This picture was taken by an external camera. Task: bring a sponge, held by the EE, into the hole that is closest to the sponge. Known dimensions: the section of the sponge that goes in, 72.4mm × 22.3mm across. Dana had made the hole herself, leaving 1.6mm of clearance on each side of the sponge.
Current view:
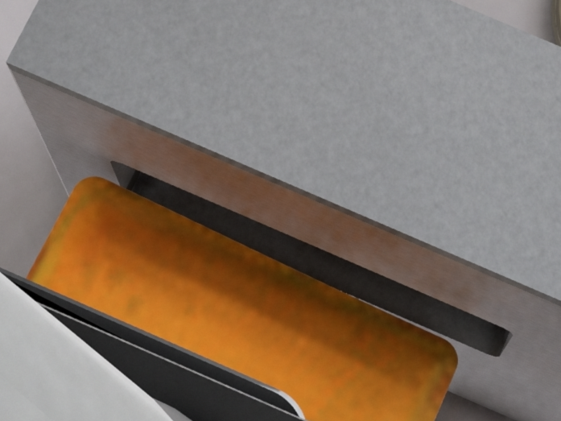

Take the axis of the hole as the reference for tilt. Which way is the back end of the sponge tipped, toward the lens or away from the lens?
Toward the lens
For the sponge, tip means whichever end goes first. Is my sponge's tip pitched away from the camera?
Yes.
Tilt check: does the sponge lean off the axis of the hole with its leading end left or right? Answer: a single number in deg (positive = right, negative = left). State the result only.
+1.5
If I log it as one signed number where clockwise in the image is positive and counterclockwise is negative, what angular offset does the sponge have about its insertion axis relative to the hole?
2.2°
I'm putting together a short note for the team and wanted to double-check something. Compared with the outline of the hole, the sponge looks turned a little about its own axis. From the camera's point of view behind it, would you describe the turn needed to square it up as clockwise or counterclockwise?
Counterclockwise
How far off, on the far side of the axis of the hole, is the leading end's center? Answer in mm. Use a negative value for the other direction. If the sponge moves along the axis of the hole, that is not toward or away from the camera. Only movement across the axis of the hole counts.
-0.2
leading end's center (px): x=270, y=273
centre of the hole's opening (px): x=309, y=261
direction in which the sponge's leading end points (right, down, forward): [0.39, -0.83, 0.39]
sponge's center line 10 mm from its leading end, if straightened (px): x=246, y=325
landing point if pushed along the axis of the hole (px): x=282, y=248
